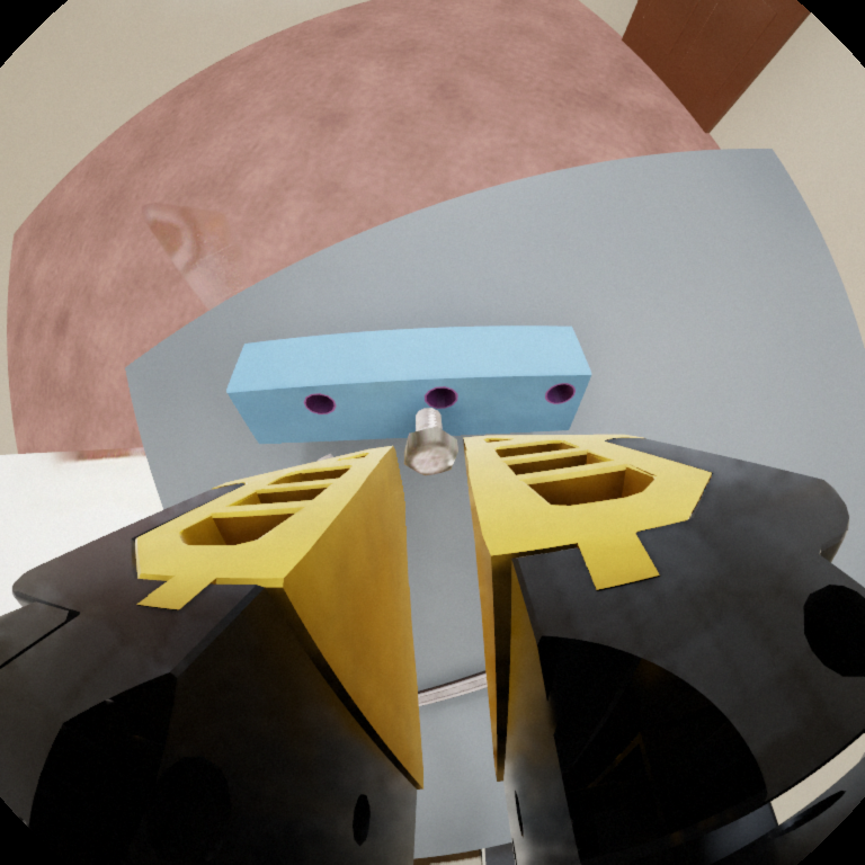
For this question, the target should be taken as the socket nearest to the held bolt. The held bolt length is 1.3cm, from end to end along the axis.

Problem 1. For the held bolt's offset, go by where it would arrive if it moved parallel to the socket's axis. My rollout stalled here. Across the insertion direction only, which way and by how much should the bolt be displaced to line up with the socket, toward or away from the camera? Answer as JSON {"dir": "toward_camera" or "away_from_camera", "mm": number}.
{"dir": "toward_camera", "mm": 3.6}
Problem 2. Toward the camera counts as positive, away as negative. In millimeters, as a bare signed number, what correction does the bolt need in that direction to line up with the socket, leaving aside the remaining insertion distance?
3.6
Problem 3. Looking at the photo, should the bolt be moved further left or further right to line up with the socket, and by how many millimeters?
Further right, 3.2 mm
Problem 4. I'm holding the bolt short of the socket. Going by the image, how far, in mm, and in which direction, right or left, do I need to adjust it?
3.2 mm, right
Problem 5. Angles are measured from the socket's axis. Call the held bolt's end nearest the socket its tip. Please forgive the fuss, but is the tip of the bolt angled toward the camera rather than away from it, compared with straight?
No
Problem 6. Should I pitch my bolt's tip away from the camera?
No.
